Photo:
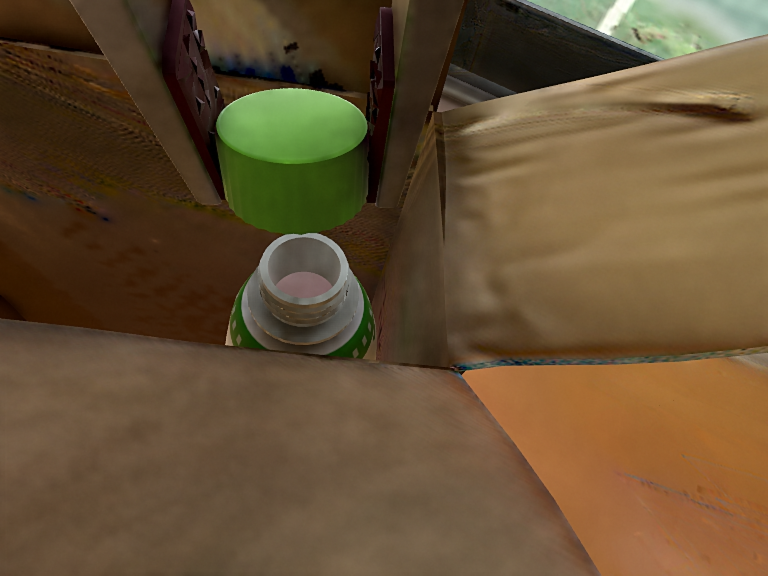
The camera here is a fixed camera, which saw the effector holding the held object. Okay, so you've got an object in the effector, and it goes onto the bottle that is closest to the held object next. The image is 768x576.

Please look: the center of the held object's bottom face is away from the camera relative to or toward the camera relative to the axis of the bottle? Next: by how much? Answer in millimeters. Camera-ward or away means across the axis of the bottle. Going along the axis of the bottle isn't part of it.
0 mm

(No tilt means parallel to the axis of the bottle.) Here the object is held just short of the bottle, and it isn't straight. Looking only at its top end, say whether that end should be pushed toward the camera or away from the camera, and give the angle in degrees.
Toward the camera, 12°

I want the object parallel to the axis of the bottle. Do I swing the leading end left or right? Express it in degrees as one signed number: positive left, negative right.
3

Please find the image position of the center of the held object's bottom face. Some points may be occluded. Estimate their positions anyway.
(298, 188)

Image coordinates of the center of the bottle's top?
(304, 266)

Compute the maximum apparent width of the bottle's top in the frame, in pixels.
88

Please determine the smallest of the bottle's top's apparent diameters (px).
72

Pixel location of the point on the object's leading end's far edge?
(299, 150)

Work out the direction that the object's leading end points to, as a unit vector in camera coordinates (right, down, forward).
[-0.08, 0.67, 0.74]

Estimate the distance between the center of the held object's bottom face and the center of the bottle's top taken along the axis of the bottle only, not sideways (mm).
32

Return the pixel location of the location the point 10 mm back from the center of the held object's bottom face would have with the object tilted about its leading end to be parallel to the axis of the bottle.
(297, 155)

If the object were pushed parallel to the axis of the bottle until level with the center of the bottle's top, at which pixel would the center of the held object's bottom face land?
(298, 266)
